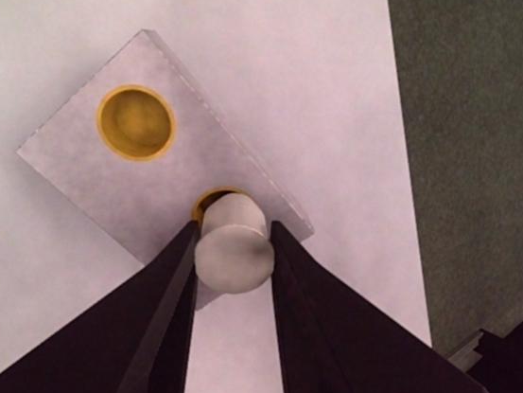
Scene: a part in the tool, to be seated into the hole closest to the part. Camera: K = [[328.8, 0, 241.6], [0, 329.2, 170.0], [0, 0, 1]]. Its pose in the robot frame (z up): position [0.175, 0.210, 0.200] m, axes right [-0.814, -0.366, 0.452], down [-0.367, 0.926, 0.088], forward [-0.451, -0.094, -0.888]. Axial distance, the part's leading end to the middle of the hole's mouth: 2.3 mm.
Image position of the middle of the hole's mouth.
(225,218)

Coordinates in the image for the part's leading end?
(234,221)

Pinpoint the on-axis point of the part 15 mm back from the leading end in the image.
(234,242)

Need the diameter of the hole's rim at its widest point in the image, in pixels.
61 px

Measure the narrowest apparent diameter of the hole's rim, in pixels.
53 px

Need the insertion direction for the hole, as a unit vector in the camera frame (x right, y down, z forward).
[-0.03, -0.37, 0.93]

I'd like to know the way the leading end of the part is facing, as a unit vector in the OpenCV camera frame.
[-0.02, -0.36, 0.93]

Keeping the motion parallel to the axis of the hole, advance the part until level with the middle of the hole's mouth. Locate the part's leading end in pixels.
(234,218)

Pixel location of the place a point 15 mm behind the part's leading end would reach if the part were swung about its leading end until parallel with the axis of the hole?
(234,242)

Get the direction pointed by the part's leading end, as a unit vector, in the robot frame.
[-0.27, -0.41, -0.87]

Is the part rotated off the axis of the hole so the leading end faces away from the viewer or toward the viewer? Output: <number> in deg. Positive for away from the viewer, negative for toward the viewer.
1

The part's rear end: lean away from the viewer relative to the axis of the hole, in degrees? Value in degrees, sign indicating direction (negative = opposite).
-1

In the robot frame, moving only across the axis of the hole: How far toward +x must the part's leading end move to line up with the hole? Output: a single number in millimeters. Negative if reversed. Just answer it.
3

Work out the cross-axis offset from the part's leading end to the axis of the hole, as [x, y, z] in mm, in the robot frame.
[2.9, 1.2, -1.5]

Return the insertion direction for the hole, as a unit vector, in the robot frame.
[-0.26, -0.42, -0.87]
